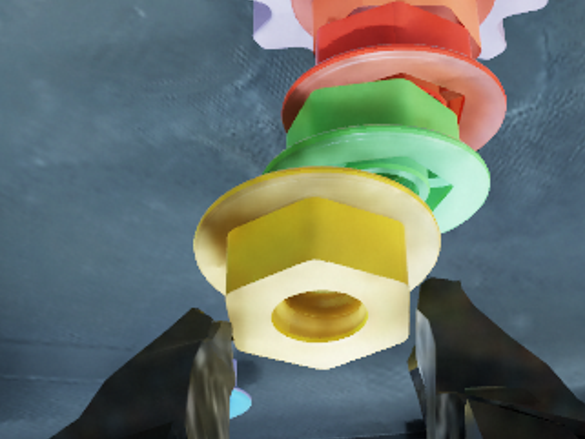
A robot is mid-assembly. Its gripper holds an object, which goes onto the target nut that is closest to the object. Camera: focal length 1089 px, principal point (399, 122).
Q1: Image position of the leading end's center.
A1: (318, 241)

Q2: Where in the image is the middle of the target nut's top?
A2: (375, 197)

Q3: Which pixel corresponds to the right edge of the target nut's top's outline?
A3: (491, 192)

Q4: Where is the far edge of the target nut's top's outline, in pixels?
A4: (374, 250)

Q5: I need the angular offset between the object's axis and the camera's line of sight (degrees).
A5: 54°

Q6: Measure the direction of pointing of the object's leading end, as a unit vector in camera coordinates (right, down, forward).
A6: [-0.07, -0.74, 0.67]

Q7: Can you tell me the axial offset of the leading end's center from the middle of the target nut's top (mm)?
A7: 9 mm

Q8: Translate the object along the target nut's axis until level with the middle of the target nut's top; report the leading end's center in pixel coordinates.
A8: (317, 186)

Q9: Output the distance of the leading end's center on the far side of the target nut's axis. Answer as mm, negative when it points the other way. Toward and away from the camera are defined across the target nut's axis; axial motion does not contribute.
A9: -4

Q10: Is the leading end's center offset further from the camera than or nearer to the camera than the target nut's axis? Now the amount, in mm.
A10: Nearer, 4 mm

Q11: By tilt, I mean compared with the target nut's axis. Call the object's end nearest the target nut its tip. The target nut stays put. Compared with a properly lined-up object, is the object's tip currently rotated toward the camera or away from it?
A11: The tip is rotated 9° away from the camera.

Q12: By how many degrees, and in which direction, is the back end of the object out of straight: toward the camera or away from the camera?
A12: 9°, toward the camera
